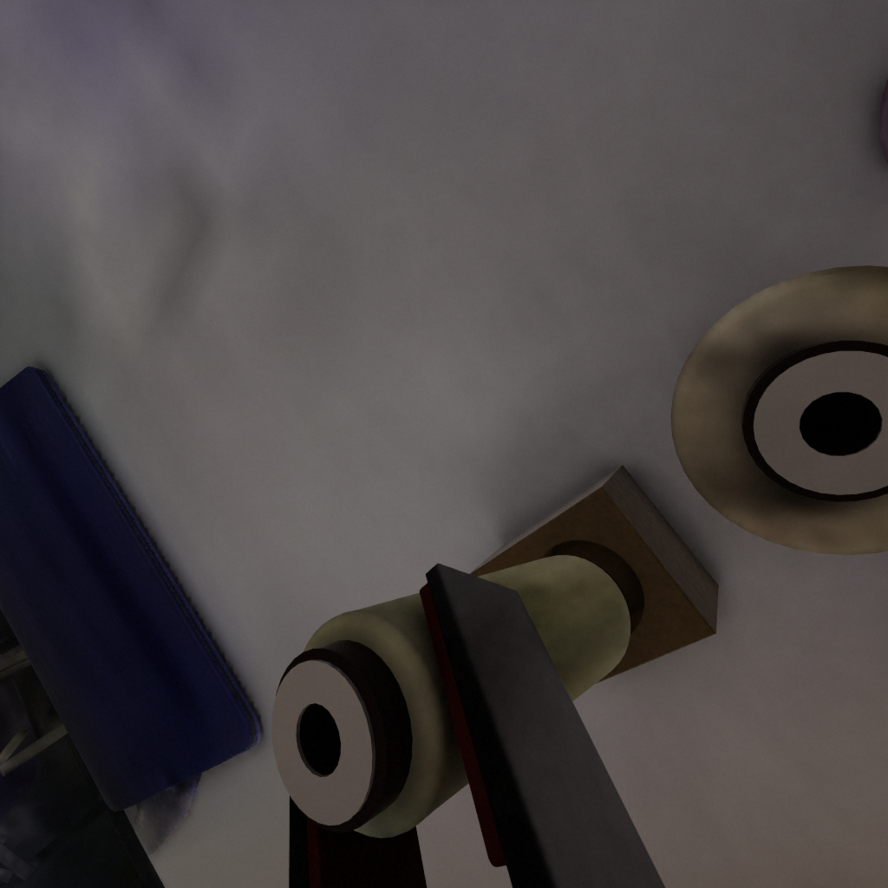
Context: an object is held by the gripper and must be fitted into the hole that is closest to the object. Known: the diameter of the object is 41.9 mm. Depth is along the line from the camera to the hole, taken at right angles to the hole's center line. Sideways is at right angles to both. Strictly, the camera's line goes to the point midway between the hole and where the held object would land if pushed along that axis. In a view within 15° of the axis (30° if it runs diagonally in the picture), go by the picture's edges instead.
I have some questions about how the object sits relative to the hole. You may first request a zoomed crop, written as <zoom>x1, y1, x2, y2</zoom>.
<zoom>270, 348, 810, 888</zoom>
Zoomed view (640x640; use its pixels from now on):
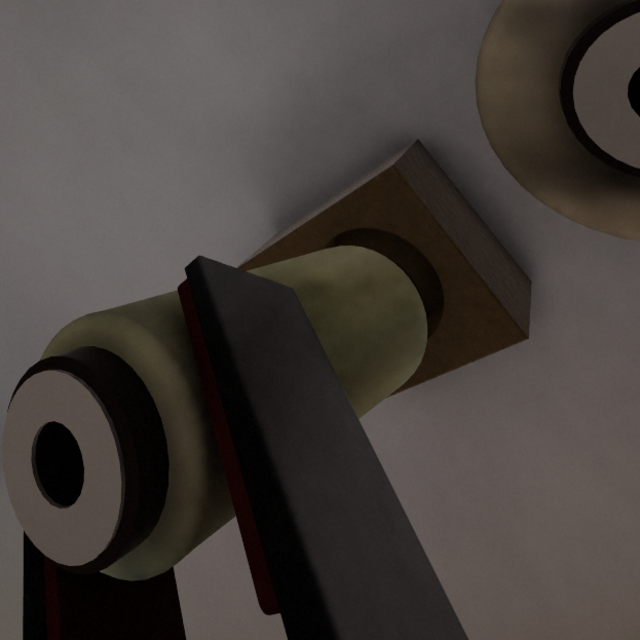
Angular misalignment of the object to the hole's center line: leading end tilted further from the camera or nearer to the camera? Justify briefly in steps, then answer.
Leading end at (362,313)
50 mm back along its center line: (288,349)
If it were straight, that would be at (303,412)
The difference has a component of 35.2 px nearer to the camera
At about 3.42 px/mm, that's 35.2 / 3.42 = 10.3 mm
Its back end leans asin(10.3 / 50) = 12° that way, so its leading end points further from the camera
=> further
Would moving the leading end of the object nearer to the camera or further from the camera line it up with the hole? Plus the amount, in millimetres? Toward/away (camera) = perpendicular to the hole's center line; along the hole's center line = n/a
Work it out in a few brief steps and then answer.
Leading end at (362,313), hole at (374,290)
Gap along the axis ≈ 23.8 mm
Pushed straight in, it lands at (381,281)
Its miss has a component of 10.2 px nearer to the camera
Scale that way ≈ 2.56 px/mm
Offset = 10.2 / 2.56 = 4.0 mm
=> 4.0 mm further
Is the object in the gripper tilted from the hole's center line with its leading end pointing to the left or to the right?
right
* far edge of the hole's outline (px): (347,336)
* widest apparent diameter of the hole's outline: 139 px
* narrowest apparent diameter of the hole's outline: 112 px
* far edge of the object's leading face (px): (329,363)
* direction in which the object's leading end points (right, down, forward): [0.57, 0.12, 0.81]
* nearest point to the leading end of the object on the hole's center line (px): (355,322)
